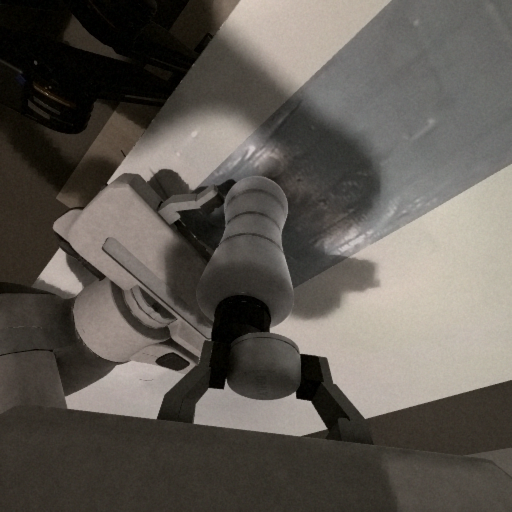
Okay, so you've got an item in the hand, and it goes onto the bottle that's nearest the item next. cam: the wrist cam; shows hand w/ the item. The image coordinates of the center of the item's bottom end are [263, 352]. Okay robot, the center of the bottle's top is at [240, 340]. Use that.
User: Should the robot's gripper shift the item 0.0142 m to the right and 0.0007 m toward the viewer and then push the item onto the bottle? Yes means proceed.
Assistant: No. That move goes the wrong way. Move the item 0.0142 m to the left and 0.0007 m toward the viewer. Then guide it straight on.
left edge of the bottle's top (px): [210, 338]
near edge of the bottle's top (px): [240, 321]
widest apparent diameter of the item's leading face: 71 px
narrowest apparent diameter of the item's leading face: 39 px
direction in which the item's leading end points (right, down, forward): [0.04, -0.64, 0.77]

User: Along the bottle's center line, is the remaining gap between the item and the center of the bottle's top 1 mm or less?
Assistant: no
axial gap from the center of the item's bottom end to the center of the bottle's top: 0.0060 m
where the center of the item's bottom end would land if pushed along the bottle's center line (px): [264, 343]
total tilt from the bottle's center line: 2 degrees
